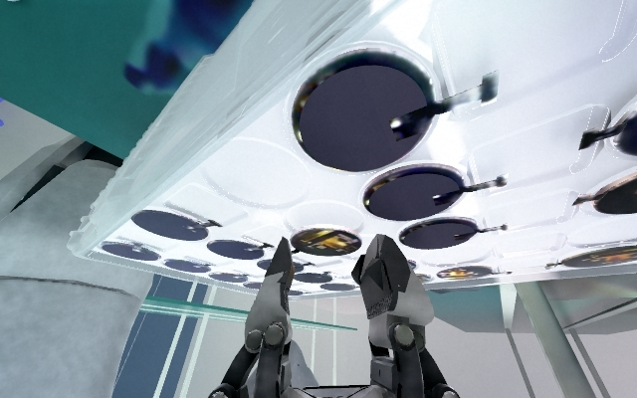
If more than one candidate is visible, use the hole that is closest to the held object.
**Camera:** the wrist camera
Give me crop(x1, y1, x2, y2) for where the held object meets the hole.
crop(270, 140, 420, 290)
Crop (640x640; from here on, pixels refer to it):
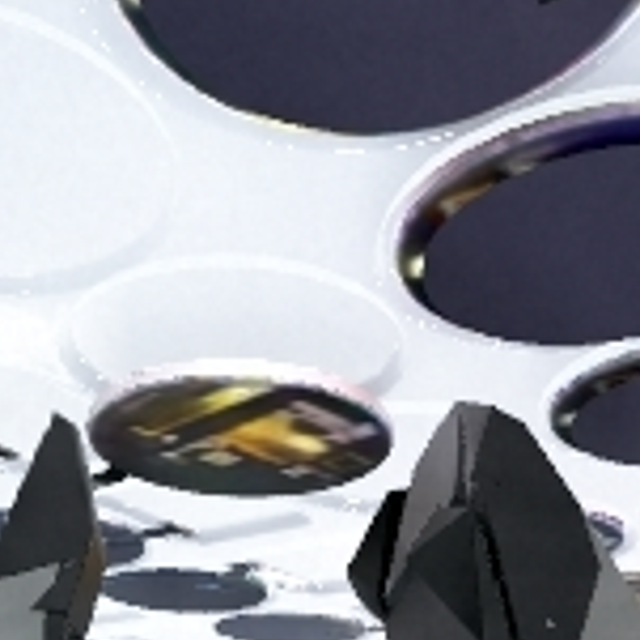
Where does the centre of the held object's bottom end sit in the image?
[239, 427]
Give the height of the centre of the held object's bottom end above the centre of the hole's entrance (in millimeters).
4.7
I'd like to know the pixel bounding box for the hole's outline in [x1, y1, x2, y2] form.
[61, 268, 407, 429]
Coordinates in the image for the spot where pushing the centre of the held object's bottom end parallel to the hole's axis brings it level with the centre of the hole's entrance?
[239, 398]
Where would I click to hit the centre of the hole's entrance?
[232, 361]
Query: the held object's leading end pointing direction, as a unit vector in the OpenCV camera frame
[0.04, -0.83, 0.56]
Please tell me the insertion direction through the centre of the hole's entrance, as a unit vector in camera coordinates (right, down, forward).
[0.04, -0.83, 0.55]
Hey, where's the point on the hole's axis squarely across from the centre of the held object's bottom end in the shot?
[231, 391]
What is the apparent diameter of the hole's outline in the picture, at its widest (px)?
346
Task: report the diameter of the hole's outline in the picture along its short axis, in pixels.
159
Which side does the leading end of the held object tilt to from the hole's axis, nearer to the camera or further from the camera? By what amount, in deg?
0°
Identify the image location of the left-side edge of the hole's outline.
[62, 355]
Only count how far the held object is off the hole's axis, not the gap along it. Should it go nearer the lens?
Yes
